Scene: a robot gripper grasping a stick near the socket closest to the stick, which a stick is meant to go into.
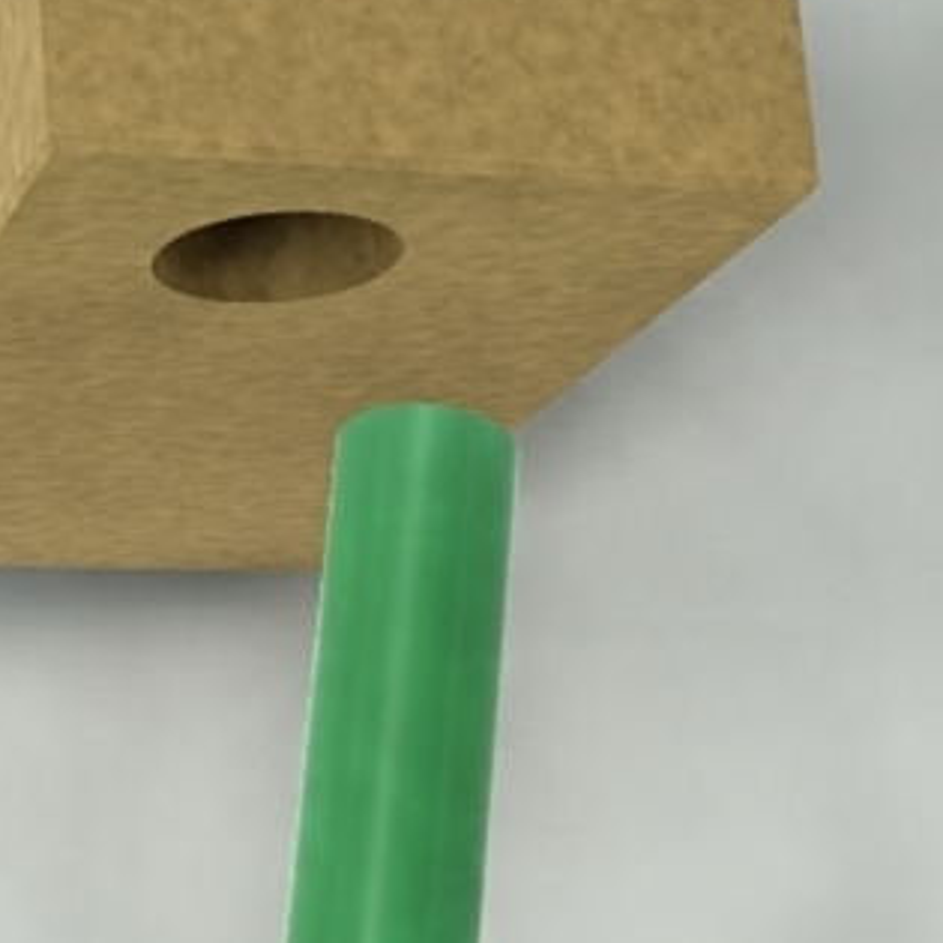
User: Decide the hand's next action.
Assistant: Tilt the stick's tail end 10° to the right and 11° away from the viewer, pivoting on its leading end. Move the stick 6.1 mm to the left and 7.4 mm away from the viewer. Then slide it straight in.

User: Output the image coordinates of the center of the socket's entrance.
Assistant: [277, 258]

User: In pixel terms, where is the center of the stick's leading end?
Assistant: [428, 448]

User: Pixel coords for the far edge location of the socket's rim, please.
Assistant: [283, 301]

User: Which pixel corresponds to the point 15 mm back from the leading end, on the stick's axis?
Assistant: [397, 766]

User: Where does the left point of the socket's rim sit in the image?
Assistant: [149, 269]

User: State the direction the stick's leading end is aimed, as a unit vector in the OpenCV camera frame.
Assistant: [0.10, -0.91, 0.39]

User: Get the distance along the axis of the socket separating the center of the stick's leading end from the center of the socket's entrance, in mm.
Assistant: 12.0

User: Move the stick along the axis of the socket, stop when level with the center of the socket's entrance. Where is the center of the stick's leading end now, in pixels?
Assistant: [405, 188]
